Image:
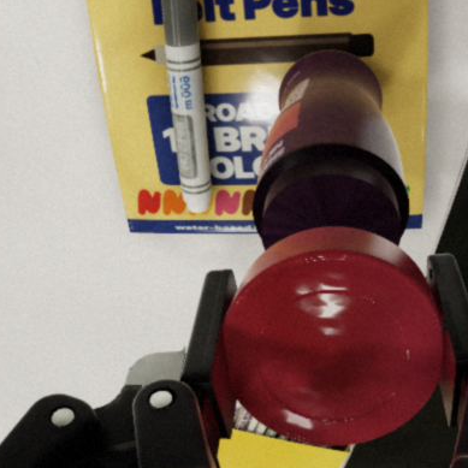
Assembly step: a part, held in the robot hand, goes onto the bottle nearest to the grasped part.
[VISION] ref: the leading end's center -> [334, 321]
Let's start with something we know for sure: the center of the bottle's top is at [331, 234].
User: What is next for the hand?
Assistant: Swing the part's tail end 21° away from the camera, pivoting on its leading end. Move the part 0.8 mm left. Then slide it straight on.

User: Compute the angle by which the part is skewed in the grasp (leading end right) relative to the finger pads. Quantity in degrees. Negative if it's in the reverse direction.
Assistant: 1
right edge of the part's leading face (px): [434, 319]
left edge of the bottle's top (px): [260, 234]
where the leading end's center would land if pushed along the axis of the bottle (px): [333, 235]
